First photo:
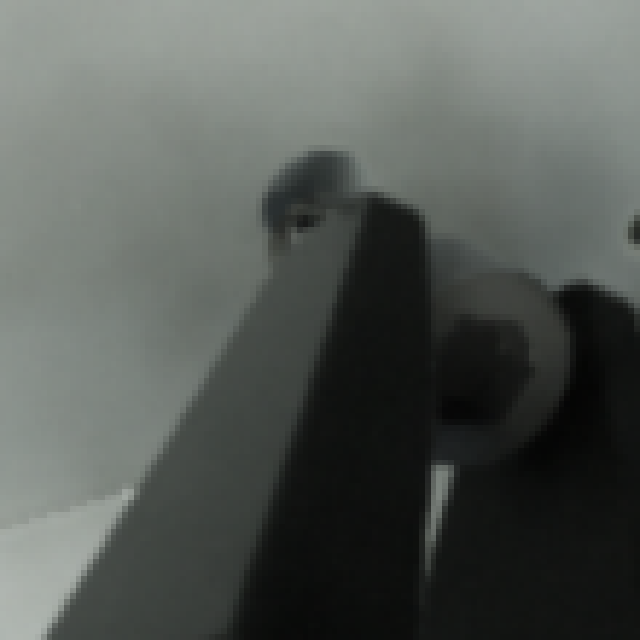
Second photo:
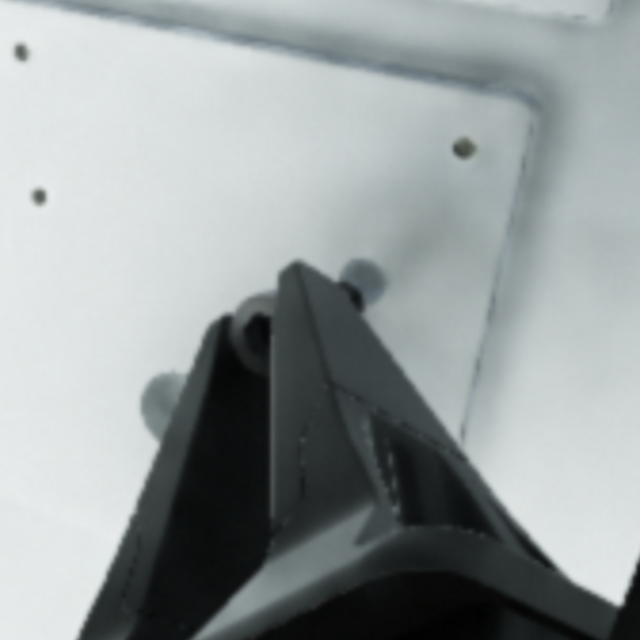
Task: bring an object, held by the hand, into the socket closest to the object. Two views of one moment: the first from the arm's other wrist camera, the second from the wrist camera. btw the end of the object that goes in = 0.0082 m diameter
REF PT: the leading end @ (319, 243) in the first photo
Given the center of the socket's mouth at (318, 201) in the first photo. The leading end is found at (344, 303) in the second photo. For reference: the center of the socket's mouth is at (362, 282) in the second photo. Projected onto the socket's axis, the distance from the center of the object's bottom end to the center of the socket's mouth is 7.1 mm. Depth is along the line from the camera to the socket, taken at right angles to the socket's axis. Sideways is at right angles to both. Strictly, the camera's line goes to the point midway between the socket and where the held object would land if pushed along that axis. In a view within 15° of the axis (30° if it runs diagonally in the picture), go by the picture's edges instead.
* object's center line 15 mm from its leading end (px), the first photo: (398, 306)
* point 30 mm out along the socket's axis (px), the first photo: (470, 434)
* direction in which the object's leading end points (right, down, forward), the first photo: [-0.28, -0.22, 0.94]
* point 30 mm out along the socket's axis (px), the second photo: (323, 339)
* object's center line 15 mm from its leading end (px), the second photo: (303, 319)
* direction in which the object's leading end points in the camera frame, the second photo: [0.55, -0.03, 0.84]
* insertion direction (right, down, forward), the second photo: [0.33, -0.16, 0.93]
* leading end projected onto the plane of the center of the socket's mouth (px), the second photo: (352, 291)
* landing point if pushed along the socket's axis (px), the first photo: (289, 195)

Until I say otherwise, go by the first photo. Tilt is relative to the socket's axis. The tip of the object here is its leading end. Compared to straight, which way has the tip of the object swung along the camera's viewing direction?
Away from the camera

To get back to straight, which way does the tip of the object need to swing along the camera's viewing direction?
Toward the camera

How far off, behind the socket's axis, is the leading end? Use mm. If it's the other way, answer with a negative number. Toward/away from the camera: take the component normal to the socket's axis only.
-2.1

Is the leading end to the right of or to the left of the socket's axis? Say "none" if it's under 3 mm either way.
none

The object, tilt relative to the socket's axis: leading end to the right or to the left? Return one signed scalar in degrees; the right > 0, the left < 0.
-8.6

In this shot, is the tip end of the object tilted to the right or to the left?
It's tilted to the left.
